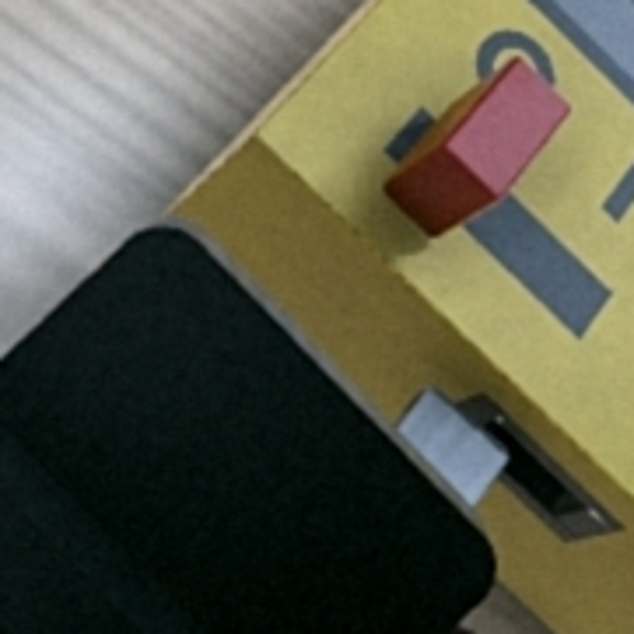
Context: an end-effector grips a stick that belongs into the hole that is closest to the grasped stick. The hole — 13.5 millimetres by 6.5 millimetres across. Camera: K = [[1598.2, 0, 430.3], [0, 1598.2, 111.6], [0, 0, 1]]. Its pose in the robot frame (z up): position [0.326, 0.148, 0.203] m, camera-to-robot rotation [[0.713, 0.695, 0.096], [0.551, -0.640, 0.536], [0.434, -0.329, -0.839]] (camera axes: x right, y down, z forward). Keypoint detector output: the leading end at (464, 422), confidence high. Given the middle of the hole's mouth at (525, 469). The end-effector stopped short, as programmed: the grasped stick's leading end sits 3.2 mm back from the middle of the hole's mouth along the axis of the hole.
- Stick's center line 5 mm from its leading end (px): (442, 452)
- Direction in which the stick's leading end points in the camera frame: [0.52, -0.56, 0.65]
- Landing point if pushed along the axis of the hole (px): (478, 402)
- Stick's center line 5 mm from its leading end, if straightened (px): (440, 454)

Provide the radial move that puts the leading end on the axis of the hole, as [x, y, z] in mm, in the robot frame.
[10.8, 0.0, -4.5]

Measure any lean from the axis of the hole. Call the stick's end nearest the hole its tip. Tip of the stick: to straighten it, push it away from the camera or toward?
Toward

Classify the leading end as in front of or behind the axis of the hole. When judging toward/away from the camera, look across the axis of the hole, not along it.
In front

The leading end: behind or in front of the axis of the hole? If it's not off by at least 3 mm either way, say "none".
In front

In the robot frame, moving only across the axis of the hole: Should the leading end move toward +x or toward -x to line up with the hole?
+x

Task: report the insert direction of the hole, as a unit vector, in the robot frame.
[0.00, 1.00, 0.00]

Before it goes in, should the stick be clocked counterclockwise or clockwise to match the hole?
clockwise

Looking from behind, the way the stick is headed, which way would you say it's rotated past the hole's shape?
Counterclockwise.
